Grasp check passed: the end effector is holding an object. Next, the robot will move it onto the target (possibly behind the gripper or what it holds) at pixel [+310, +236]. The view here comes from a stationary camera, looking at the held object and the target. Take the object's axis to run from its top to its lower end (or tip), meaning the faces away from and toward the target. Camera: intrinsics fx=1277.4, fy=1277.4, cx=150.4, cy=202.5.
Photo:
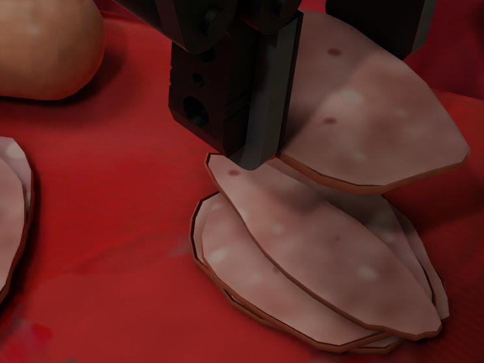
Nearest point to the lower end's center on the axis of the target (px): (304,109)
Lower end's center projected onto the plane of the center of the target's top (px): (320,224)
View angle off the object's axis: 47°
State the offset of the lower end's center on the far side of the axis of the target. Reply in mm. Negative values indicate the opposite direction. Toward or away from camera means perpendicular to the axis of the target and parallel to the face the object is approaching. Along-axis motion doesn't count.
3.4
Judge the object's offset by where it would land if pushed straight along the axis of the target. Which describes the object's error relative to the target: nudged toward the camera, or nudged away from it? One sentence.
It's nudged away from the camera.
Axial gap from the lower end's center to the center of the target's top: 40.1 mm
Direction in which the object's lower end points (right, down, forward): [-0.07, 0.65, 0.76]
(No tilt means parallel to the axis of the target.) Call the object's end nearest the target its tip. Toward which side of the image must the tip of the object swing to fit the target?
Right
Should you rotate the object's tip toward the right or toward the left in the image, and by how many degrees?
Toward the right, 11°
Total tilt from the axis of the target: 11°
